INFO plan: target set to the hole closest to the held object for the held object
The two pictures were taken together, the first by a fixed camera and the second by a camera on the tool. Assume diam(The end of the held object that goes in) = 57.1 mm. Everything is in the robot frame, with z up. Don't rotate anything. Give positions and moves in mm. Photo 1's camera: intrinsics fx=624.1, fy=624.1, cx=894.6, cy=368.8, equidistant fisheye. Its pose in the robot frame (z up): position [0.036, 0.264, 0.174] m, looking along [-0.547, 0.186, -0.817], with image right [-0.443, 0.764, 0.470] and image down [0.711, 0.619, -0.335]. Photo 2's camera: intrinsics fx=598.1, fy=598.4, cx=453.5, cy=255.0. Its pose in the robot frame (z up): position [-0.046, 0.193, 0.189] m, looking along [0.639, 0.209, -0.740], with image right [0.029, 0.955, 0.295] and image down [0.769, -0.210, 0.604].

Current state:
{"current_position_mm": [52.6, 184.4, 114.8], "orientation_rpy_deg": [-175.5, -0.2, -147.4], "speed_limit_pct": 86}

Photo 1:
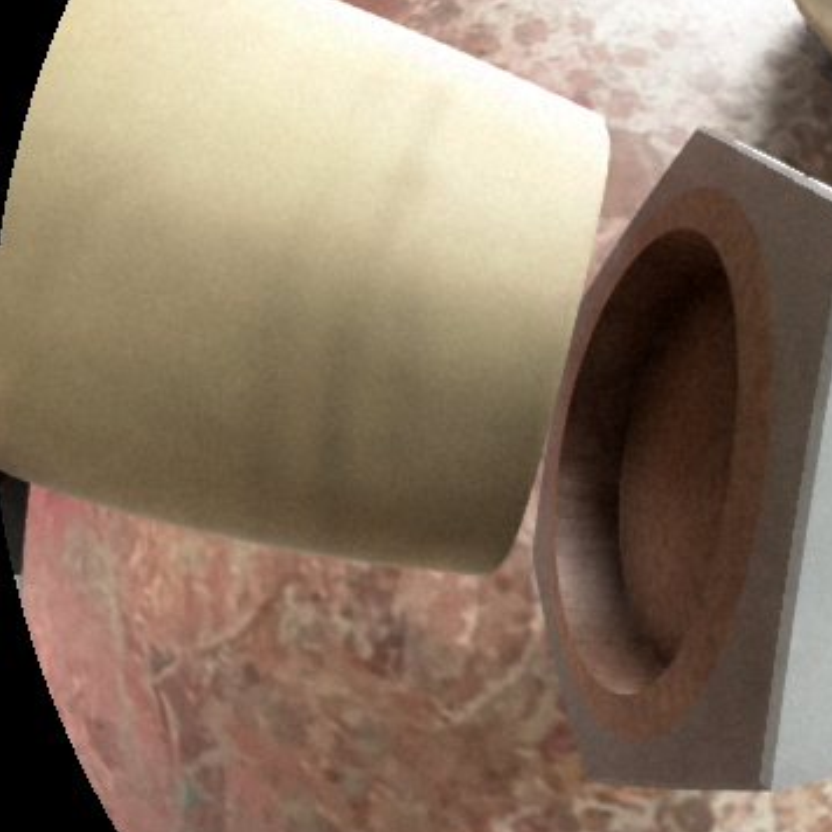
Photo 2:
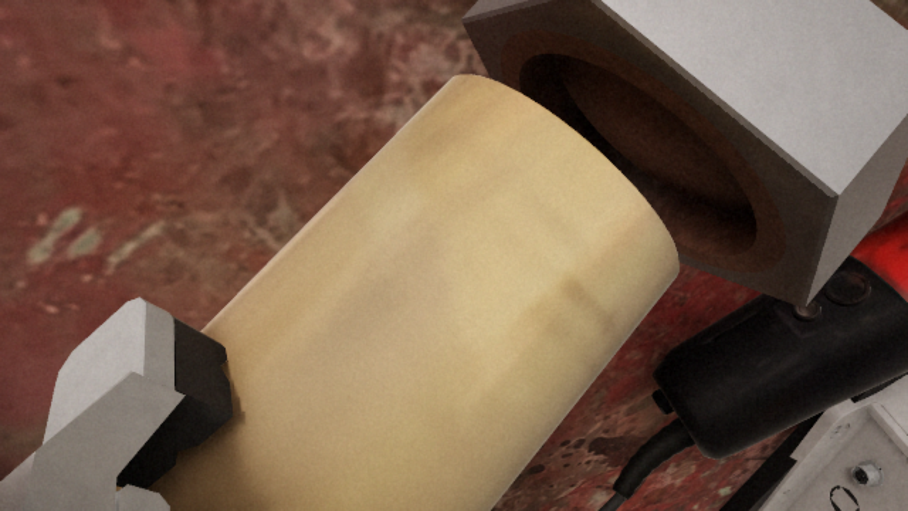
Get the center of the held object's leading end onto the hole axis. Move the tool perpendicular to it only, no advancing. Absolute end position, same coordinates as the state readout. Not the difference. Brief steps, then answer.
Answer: Now at [52.6, 184.4, 114.8]
Move by [9.6, 6.0, -0.3]
x: 52.6 + 9.6 = 62.2
y: 184.4 + 6.0 = 190.4
z: 114.8 - 0.3 = 114.5
Answer: [62.2, 190.4, 114.5]
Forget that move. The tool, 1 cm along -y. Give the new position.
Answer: [52.6, 174.4, 114.8]
